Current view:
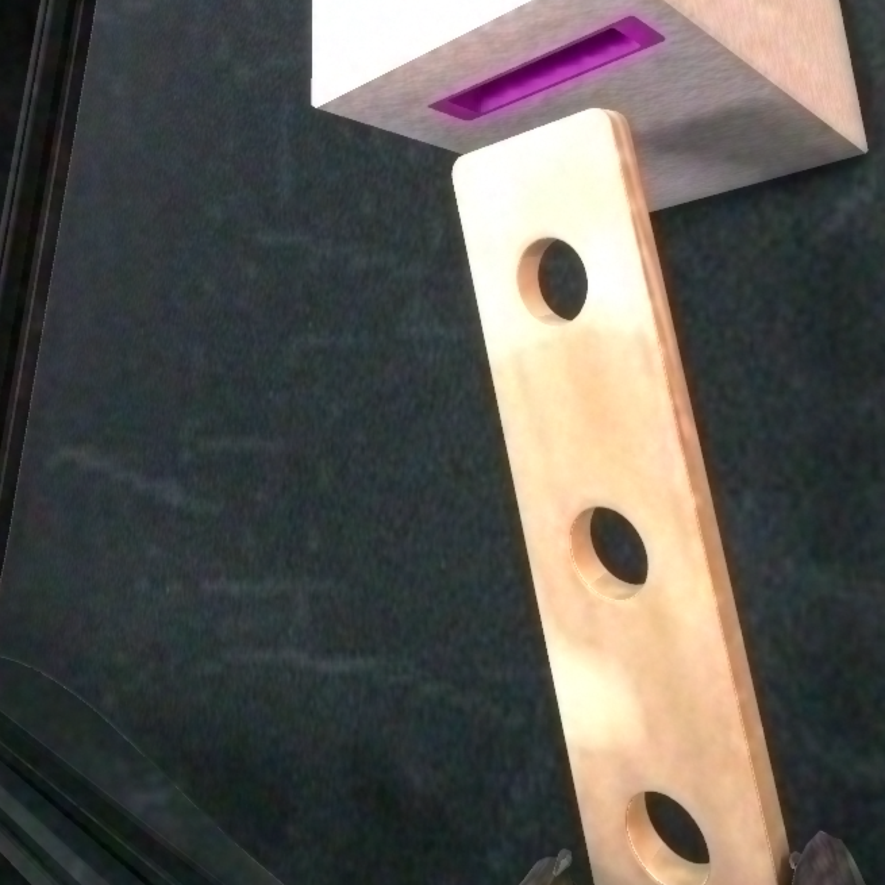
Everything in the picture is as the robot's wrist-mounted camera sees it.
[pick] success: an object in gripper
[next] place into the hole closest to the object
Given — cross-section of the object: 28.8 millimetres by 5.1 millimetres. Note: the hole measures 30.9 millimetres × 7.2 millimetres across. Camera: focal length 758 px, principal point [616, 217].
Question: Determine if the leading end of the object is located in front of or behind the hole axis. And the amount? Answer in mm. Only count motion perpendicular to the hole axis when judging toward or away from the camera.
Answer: 0 mm

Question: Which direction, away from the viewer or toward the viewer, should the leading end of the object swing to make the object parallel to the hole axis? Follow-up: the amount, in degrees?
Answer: 9 degrees away

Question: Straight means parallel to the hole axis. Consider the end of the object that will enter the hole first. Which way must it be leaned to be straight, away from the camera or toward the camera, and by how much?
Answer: Away from the camera, 9°

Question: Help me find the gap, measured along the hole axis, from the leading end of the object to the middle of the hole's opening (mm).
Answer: 9

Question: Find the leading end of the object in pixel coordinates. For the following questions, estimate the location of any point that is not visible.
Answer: [531, 133]

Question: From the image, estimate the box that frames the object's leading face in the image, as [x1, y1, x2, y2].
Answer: [449, 101, 622, 160]

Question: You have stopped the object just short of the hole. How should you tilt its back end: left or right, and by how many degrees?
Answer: Left, 8°

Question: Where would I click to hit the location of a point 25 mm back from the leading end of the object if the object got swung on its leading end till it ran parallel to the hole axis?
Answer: [544, 309]

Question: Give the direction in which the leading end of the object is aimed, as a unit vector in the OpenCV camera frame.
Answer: [-0.21, -0.97, 0.09]

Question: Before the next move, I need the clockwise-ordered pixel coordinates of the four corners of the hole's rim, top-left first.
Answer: [446, 100], [612, 27], [642, 46], [480, 113]

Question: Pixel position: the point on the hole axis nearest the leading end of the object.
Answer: [544, 132]

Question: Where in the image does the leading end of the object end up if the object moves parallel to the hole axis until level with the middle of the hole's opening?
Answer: [527, 76]

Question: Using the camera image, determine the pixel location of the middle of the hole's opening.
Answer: [539, 74]
